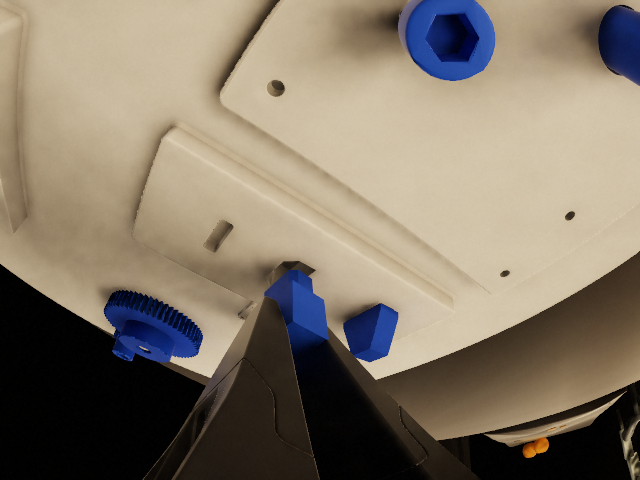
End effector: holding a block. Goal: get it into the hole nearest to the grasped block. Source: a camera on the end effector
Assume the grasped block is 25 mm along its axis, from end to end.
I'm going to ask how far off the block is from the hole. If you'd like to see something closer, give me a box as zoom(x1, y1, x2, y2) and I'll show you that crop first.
zoom(220, 230, 340, 350)
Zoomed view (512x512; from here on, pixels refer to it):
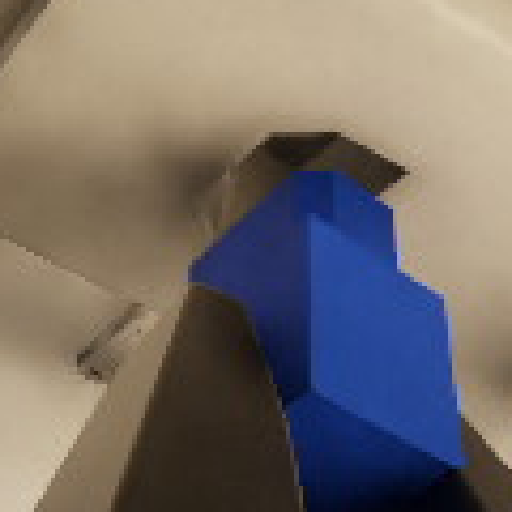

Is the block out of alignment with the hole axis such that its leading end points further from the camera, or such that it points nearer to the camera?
Further

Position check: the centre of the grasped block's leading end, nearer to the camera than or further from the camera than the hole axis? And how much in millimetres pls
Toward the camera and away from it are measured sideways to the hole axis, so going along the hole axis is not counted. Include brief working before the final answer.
Leading end at [281, 245], hole at [289, 198]
Gap along the axis ≈ 4.4 mm
Pushed straight in, it lands at [290, 200]
Its miss has a component of 1.7 px further from the camera
Scale that way ≈ 7.44 px/mm
Offset = 1.7 / 7.44 = 0.2 mm
Final answer: 0.2 mm further

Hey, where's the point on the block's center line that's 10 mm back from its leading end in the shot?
[279, 340]

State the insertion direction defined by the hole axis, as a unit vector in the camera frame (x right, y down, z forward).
[0.09, -0.72, 0.69]

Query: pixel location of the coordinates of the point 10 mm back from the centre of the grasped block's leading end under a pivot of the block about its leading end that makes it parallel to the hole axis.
[259, 357]
